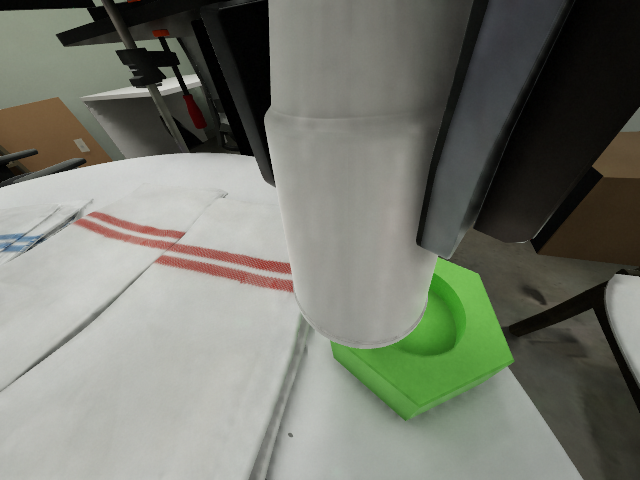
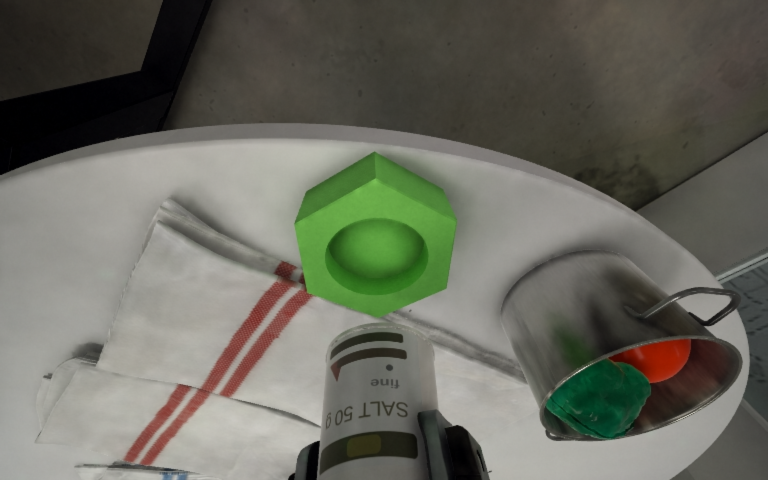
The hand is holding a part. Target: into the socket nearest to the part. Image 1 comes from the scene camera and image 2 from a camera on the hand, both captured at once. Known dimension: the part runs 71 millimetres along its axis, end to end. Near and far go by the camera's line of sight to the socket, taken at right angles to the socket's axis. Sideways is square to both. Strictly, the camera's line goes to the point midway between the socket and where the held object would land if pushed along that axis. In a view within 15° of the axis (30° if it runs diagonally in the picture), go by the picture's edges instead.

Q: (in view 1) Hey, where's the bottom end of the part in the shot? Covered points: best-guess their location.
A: [356, 279]
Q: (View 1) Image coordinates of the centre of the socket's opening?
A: [408, 301]
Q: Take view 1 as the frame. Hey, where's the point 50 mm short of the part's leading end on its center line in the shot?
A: [354, 120]
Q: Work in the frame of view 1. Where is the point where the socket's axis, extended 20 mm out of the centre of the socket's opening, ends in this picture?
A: [416, 275]
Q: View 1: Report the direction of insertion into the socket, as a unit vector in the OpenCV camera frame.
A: [0.12, 0.72, 0.68]
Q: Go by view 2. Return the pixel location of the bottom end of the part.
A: [380, 355]
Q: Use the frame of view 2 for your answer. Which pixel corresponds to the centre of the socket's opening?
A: [377, 260]
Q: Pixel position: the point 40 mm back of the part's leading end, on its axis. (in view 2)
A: [383, 464]
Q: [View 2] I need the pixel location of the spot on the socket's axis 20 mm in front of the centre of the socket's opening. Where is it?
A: [378, 290]
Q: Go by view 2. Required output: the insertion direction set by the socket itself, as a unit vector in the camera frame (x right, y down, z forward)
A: [-0.04, -0.57, 0.82]
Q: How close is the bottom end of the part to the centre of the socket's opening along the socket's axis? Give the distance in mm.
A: 32.1 mm
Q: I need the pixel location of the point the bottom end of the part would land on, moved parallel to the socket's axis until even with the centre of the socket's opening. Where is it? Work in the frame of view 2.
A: [378, 301]
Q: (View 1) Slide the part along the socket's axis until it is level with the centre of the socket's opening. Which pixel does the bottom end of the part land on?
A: [356, 322]
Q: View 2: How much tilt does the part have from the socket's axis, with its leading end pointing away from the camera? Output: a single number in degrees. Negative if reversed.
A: 0
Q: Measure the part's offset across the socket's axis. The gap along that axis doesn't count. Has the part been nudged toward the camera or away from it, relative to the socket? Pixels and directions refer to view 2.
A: Away from it
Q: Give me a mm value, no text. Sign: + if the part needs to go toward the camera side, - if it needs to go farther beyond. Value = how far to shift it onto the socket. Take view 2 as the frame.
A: 26.9
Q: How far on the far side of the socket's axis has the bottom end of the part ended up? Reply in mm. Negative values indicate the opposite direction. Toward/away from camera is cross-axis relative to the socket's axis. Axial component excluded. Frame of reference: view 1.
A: -17.1
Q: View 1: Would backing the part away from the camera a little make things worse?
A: No
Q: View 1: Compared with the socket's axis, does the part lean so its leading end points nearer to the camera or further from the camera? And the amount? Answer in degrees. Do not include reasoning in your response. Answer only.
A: Nearer, 1°
